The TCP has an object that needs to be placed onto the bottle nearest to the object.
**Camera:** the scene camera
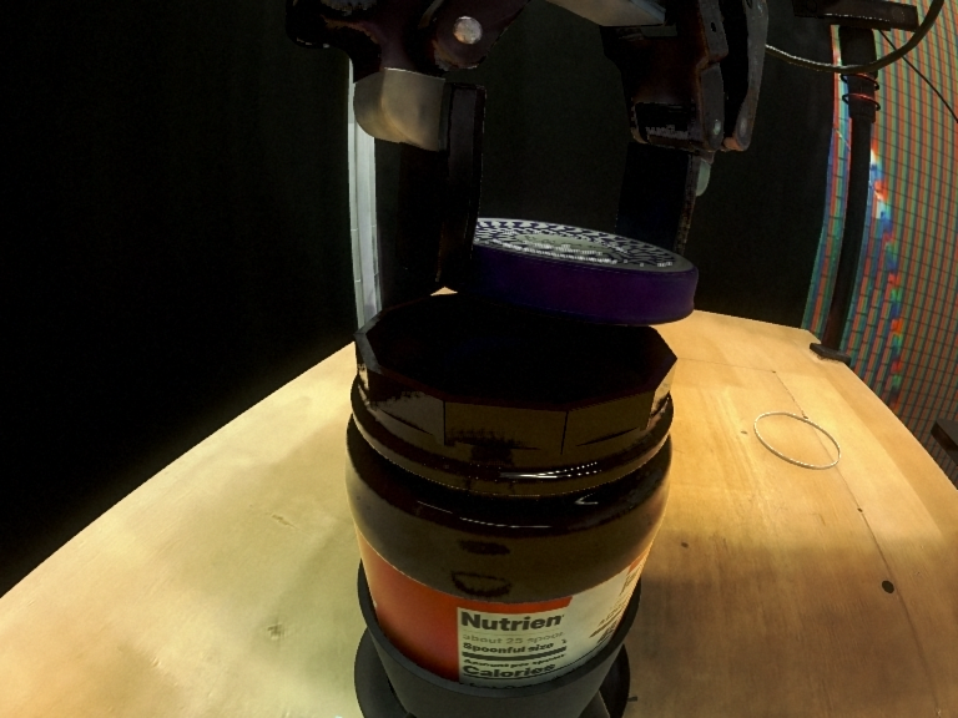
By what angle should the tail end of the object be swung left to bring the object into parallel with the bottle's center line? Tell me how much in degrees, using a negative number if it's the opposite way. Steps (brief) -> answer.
Bottom at (558, 276)
10 mm back along its center line: (565, 236)
If it were straight, that would be at (561, 236)
The difference has a component of 3.1 px right
At about 4.15 px/mm, that's 3.1 / 4.15 = 0.7 mm
Its tail end leans asin(0.7 / 10) = 4° that way, so its bottom points left
=> +4
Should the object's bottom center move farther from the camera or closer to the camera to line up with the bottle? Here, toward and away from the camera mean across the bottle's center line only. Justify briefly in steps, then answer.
Bottom at (558, 276), bottle at (516, 329)
Gap along the axis ≈ 5.1 mm
Pushed straight on, it lands at (557, 296)
Its miss has a component of 36.1 px farther from the camera
Scale that way ≈ 1.3 px/mm
Offset = 36.1 / 1.3 = 27.8 mm
=> closer
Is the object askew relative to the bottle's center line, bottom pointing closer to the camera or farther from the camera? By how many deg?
farther, 1°
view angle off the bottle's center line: 71°
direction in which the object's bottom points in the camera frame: [-0.10, 0.90, 0.43]
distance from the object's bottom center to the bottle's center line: 28.9 mm
